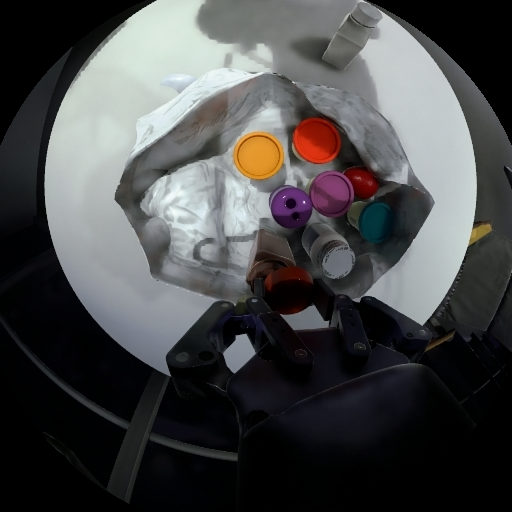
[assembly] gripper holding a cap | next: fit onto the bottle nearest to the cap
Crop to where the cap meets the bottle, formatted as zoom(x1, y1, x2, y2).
zoom(240, 210, 360, 330)
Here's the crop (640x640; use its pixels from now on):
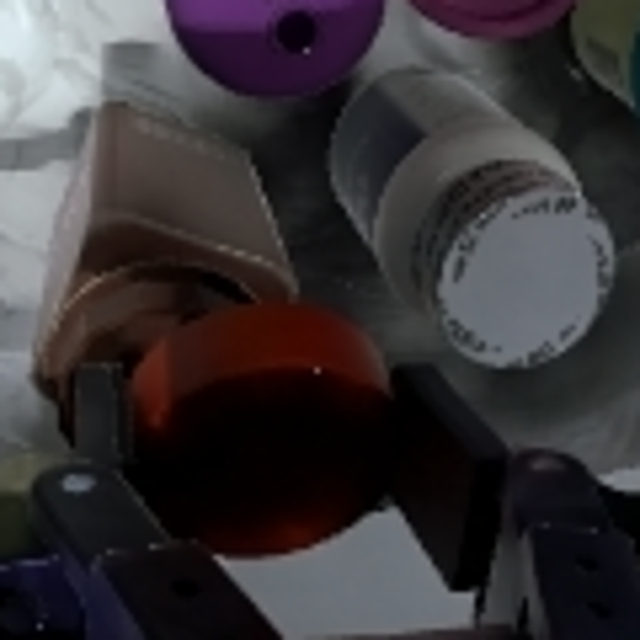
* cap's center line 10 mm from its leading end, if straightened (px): [263, 443]
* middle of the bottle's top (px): [166, 406]
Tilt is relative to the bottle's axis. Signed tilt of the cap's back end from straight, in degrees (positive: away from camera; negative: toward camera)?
+10°
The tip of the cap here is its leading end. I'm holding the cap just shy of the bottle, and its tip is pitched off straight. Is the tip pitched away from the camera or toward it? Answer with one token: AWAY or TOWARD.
TOWARD
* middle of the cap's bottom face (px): [256, 409]
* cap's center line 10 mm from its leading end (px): [265, 452]
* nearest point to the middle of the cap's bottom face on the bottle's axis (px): [167, 429]
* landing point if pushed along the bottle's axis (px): [251, 386]
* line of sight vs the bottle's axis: 32 degrees
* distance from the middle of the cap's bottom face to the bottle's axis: 14.7 mm
